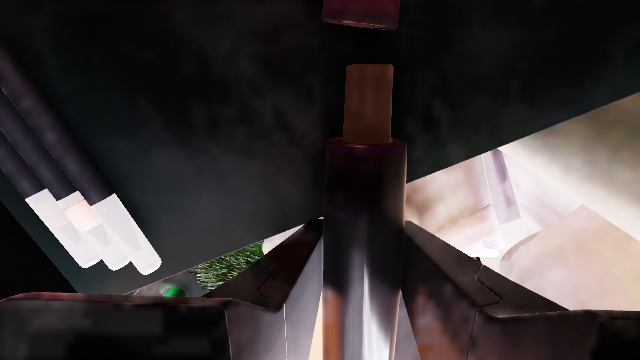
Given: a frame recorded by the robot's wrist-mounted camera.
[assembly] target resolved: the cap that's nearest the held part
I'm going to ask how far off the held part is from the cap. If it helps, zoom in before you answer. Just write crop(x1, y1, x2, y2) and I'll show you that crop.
crop(270, 0, 540, 270)
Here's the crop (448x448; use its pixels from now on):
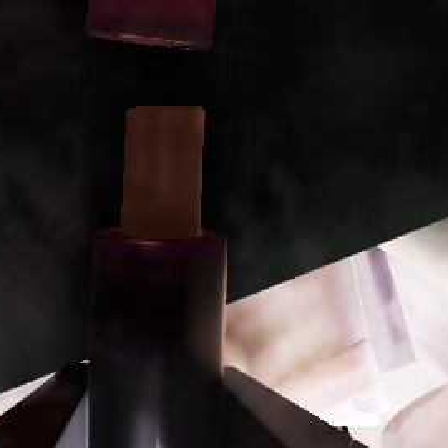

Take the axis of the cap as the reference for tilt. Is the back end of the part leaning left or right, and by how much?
Right, 7°

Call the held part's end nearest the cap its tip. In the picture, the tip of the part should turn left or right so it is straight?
right

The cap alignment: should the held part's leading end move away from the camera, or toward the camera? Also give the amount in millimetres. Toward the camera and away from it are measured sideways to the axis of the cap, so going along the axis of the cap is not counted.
Hard to tell from this view: somewhere between 10 mm toward and 5 mm away. A closer look or another angle would help.

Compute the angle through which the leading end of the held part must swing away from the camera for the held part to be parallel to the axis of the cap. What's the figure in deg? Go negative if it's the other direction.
-5

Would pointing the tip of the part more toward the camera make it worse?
No

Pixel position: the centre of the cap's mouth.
[147, 41]

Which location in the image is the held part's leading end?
[165, 107]

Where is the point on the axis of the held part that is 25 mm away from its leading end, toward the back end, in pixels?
[158, 268]

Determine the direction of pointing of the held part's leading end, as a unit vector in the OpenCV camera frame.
[0.00, -0.96, -0.27]

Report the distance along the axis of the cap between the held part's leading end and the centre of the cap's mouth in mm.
9 mm

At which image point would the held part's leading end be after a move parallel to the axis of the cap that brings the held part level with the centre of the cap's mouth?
[175, 43]

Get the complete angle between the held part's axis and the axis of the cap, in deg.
8°
